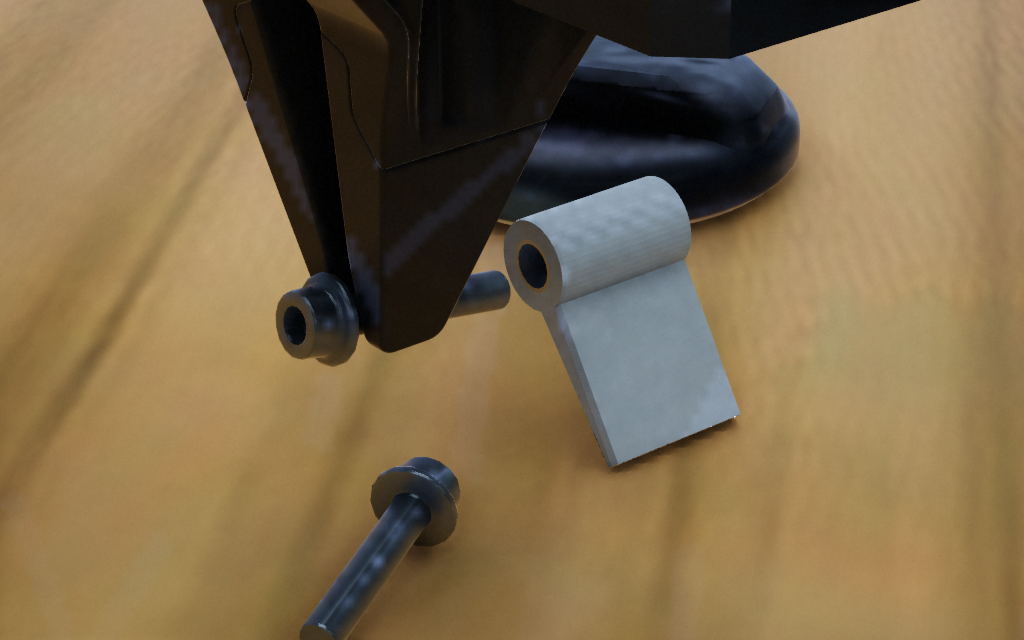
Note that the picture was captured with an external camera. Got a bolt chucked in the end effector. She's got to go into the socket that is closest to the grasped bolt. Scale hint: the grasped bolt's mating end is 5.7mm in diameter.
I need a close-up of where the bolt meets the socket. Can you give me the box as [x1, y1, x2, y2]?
[430, 200, 600, 370]
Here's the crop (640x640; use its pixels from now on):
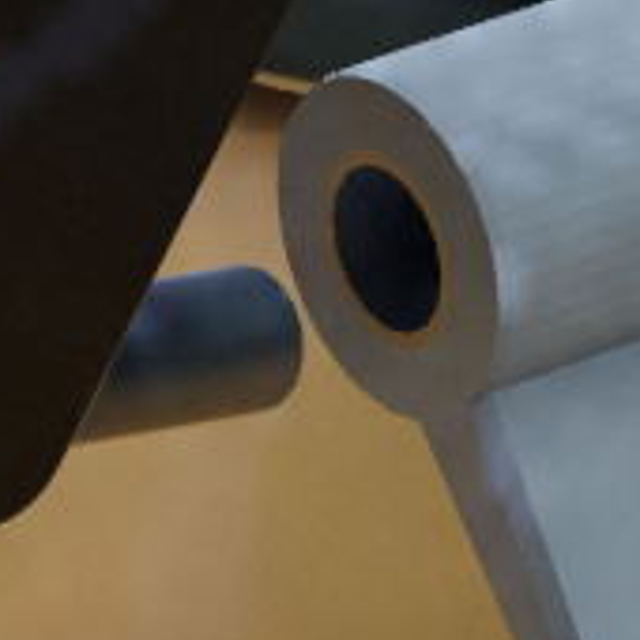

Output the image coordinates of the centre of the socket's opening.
[386, 249]

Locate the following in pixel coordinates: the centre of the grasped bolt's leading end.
[261, 337]

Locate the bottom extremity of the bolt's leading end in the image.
[278, 409]

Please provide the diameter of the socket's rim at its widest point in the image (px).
174 px

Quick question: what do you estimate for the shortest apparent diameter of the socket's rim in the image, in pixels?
96 px

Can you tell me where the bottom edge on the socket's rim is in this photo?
[416, 332]

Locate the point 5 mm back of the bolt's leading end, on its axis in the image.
[160, 354]

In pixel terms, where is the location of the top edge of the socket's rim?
[357, 165]

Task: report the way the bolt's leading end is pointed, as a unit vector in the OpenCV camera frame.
[0.77, -0.14, 0.63]

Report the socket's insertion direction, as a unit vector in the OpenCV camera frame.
[0.79, -0.29, 0.54]

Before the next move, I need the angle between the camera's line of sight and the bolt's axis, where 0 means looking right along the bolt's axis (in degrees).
51 deg

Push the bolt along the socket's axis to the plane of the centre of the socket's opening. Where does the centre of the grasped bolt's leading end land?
[424, 279]

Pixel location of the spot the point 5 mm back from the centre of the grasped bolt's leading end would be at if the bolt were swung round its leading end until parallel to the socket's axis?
[157, 373]

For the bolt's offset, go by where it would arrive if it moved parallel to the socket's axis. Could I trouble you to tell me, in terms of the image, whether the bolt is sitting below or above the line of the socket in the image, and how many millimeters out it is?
Below, 2 mm

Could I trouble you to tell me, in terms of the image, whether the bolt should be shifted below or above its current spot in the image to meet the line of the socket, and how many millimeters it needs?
Above, 2 mm

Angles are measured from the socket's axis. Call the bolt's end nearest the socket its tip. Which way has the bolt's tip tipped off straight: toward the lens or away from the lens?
Away from the lens, by 6°.

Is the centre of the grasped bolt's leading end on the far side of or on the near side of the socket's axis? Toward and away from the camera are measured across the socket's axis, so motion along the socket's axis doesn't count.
near side

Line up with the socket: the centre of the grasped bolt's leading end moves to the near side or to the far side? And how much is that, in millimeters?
far side, 2 mm

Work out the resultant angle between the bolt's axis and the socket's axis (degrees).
10 deg
